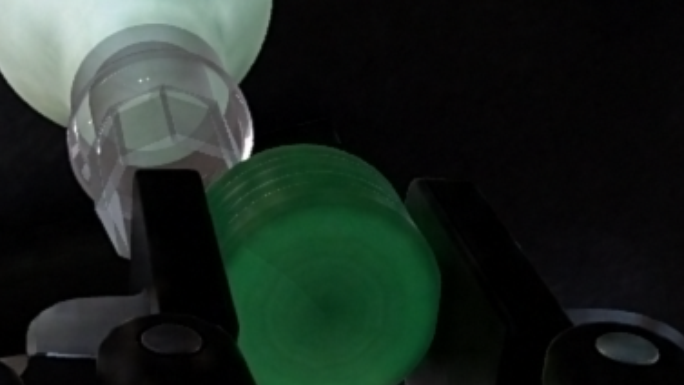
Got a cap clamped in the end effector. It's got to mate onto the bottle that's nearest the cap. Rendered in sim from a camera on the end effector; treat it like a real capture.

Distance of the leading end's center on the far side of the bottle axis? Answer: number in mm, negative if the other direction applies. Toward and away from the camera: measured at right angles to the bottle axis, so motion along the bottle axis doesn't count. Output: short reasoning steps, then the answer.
Leading end at (293, 245), bottle at (175, 204)
Gap along the axis ≈ 20.4 mm
Pushed straight on, it lands at (262, 159)
Its miss has a component of 18.5 px nearer to the camera
Scale that way ≈ 6.83 px/mm
Offset = 18.5 / 6.83 = 2.7 mm
Answer: -2.7

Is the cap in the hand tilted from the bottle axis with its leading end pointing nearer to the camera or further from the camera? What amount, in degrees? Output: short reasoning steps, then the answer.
If it were straight, the cap would be seen about 34° from end-on
It's seen about 24° from end-on
Its tail end leans 34 - 24 = 10° nearer to the camera, so its leading end points further from the camera
Answer: 10° further

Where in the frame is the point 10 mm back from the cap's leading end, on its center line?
(309, 280)

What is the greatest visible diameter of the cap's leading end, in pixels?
223

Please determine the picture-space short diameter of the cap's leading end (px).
200

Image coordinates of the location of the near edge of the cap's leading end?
(264, 146)

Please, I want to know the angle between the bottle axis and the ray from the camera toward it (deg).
31

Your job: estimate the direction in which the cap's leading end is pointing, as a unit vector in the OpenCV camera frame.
[0.00, -0.35, 0.93]

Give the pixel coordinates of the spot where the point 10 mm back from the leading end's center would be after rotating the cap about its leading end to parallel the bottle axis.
(310, 294)

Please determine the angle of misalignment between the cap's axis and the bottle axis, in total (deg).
10
